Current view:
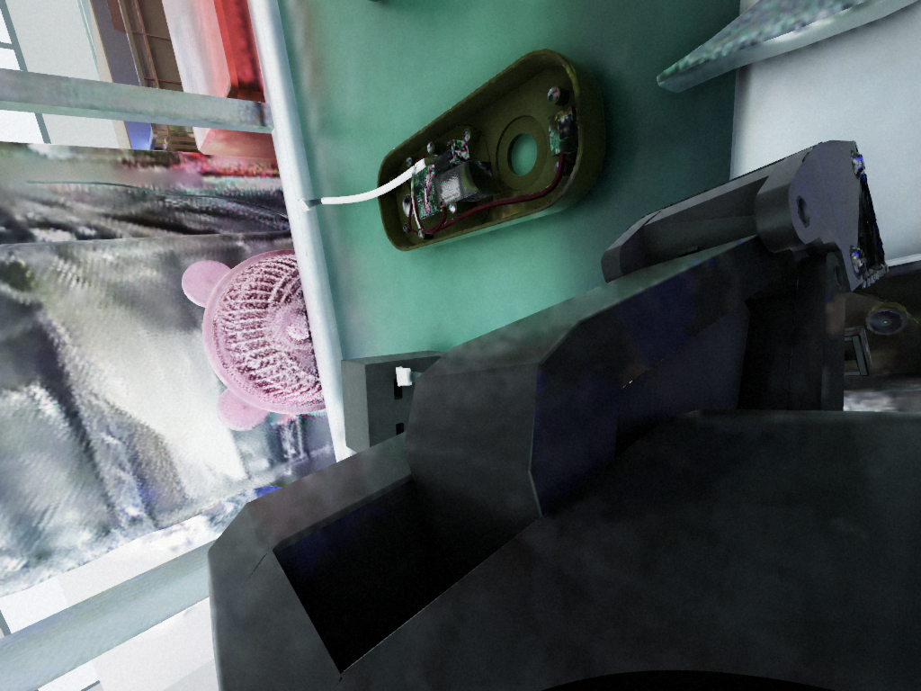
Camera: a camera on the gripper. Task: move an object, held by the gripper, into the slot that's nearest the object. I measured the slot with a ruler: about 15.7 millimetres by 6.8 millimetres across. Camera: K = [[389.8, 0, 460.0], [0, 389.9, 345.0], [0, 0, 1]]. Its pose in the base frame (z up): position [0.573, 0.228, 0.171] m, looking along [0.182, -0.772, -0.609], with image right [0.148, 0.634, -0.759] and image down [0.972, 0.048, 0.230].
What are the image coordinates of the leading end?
(398, 376)
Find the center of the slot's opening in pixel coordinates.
(398, 388)
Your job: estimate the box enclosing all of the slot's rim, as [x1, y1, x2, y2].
[393, 377, 402, 400]
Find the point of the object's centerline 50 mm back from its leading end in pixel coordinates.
(439, 371)
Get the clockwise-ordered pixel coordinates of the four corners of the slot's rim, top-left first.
(393, 378), (401, 377), (402, 398), (394, 400)
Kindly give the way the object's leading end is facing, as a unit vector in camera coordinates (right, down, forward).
[-0.62, 0.13, 0.78]
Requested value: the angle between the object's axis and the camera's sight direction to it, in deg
30°
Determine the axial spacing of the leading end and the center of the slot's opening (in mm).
7.3 mm
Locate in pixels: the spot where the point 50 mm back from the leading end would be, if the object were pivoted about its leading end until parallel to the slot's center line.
(441, 385)
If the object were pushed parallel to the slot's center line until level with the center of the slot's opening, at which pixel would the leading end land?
(393, 375)
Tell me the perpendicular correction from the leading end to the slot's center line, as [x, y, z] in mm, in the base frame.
[10.5, 0.0, -1.8]
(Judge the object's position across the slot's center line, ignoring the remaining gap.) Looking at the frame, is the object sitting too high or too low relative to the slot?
Too high
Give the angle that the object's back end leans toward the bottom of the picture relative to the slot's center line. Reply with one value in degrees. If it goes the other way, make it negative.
-10
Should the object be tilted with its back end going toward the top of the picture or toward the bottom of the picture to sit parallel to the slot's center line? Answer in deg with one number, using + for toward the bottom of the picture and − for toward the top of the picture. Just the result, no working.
10
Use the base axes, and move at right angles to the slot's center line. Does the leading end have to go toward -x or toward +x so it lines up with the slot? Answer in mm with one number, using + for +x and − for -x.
10.5
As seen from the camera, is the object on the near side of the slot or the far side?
near
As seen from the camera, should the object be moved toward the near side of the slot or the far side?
far
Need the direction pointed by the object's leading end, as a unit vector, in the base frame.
[0.17, -0.98, 0.03]
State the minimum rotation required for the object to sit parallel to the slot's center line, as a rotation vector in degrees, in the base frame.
[2, 0, -10]
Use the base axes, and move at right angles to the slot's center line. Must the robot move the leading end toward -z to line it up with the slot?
Yes
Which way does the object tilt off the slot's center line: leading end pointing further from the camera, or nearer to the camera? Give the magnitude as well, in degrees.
Further, 3°
